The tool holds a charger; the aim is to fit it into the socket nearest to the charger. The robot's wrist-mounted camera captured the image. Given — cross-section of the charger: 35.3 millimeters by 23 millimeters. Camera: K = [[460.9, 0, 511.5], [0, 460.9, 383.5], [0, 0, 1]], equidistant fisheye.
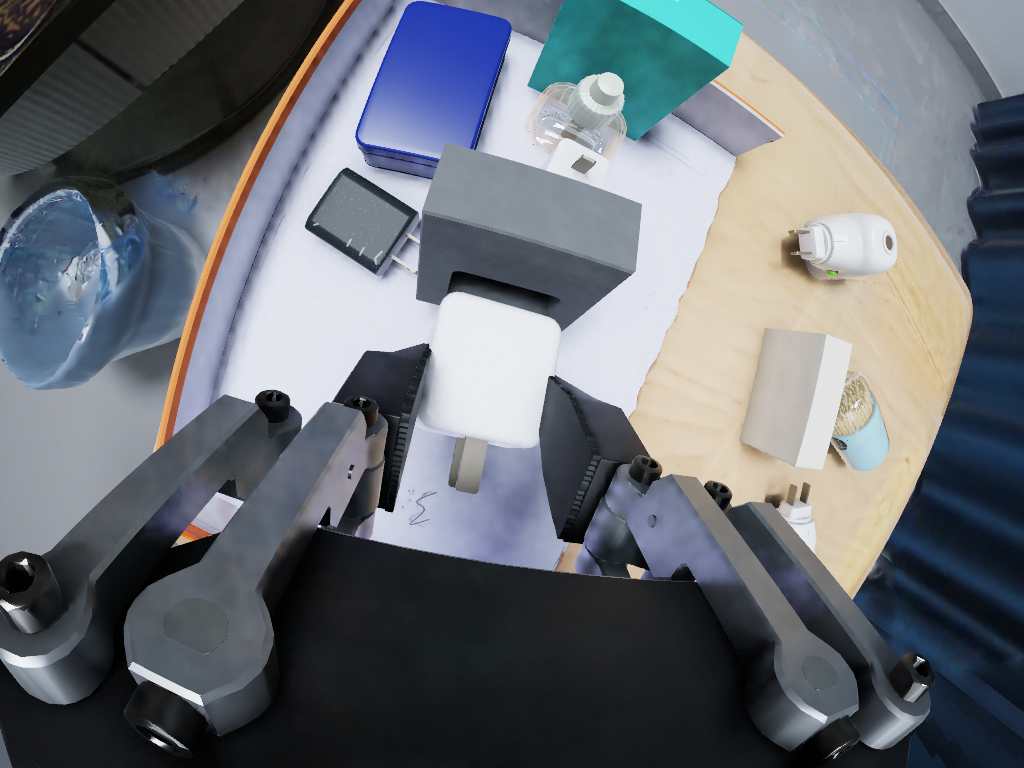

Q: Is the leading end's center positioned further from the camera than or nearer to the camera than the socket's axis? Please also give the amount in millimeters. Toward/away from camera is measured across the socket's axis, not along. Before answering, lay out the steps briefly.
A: Leading end at (497, 312), socket at (501, 296)
Gap along the axis ≈ 12.5 mm
Pushed straight in, it lands at (506, 274)
Its miss has a component of 22.6 px nearer to the camera
Scale that way ≈ 1.2 px/mm
Offset = 22.6 / 1.2 = 18.8 mm
So: nearer, 18.8 mm

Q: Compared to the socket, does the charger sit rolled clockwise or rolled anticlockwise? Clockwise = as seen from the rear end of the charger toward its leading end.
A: clockwise

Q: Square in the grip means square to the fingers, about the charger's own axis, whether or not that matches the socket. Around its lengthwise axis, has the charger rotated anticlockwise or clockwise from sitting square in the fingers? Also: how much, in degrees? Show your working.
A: Across its leading end, its midline runs from (446, 298) to (547, 326)
Square in the fingers, that would run from (445, 299) to (548, 324)
So it's rolled about 6° clockwise
So: clockwise, 6 deg

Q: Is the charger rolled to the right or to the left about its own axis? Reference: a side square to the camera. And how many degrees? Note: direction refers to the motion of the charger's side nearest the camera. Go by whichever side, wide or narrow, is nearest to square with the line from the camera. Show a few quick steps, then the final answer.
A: Across its leading end, its midline runs from (446, 298) to (547, 326)
Square to the camera, that would run from (445, 301) to (550, 323)
So it's rolled about 12° to the right
So: right, 12 deg

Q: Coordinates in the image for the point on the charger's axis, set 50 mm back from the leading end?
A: (463, 481)

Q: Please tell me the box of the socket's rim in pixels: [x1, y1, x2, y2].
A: [446, 269, 563, 320]

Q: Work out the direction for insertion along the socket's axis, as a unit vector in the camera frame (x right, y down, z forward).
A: [0.19, -0.96, 0.20]

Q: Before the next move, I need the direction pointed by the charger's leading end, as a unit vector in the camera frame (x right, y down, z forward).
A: [0.19, -0.97, 0.18]

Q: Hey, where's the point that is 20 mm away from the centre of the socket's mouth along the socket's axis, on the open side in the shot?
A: (489, 351)

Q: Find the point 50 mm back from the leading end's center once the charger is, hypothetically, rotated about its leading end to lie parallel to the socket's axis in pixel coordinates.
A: (461, 481)
